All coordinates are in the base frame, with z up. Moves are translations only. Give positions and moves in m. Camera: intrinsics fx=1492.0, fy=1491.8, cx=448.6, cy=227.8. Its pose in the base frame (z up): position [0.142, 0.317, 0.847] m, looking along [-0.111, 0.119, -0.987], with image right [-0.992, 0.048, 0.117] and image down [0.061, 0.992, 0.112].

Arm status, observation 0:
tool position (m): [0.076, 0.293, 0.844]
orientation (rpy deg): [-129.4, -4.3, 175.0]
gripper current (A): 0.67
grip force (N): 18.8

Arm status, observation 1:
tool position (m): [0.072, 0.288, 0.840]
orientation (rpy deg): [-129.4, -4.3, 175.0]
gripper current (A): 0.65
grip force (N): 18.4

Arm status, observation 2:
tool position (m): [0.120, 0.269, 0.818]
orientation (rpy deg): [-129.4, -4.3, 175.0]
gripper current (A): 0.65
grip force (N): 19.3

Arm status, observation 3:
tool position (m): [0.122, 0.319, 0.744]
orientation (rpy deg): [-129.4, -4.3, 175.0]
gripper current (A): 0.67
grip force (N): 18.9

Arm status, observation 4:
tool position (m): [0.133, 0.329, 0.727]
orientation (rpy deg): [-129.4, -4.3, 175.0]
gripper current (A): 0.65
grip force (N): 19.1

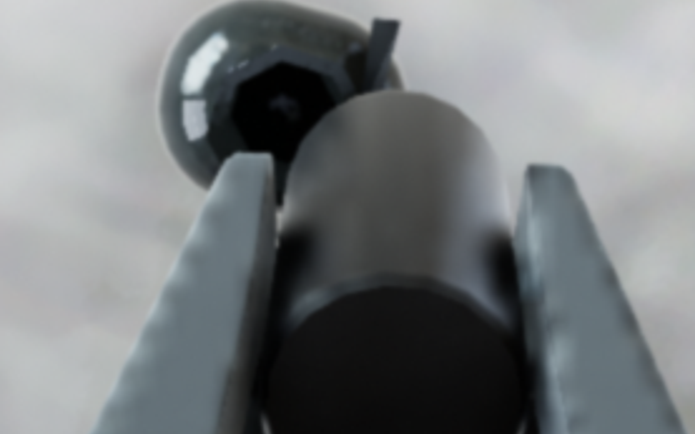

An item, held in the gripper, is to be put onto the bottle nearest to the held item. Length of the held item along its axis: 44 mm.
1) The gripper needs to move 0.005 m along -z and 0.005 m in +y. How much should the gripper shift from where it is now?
[0.000, 0.005, -0.005]
